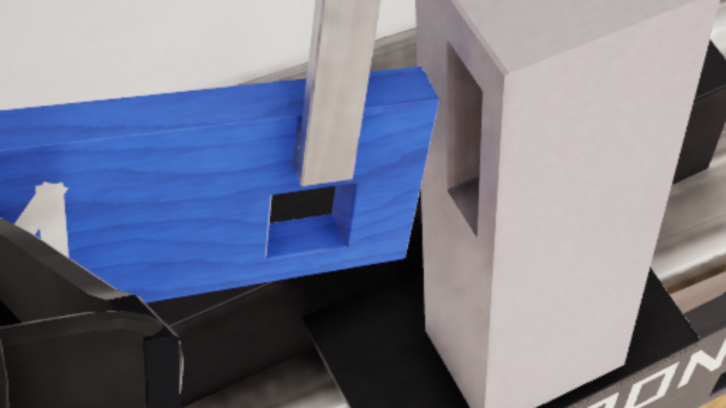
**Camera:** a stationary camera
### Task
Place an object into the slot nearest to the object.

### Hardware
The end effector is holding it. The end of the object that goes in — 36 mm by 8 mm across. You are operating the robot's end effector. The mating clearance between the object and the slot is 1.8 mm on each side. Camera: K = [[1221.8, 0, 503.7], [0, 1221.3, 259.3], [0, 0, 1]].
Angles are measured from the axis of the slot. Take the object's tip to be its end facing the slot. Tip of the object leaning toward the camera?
No
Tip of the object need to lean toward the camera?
Yes
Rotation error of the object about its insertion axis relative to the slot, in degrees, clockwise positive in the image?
-5
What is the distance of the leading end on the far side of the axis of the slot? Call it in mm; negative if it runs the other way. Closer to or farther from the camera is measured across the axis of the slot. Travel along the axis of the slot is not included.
-0.1
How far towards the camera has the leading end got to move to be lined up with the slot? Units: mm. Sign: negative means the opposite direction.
-0.1
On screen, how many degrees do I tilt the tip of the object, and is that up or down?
13°, up
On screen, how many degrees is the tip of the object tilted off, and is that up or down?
13°, down
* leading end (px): [413, 167]
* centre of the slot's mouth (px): [463, 145]
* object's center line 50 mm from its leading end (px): [92, 212]
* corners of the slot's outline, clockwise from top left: [446, 38], [482, 91], [477, 238], [447, 190]
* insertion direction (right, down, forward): [0.88, -0.39, 0.29]
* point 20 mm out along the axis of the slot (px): [351, 190]
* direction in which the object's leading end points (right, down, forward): [0.90, -0.16, 0.40]
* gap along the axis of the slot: 9.2 mm
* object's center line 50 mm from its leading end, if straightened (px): [113, 289]
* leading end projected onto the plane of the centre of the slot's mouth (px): [463, 147]
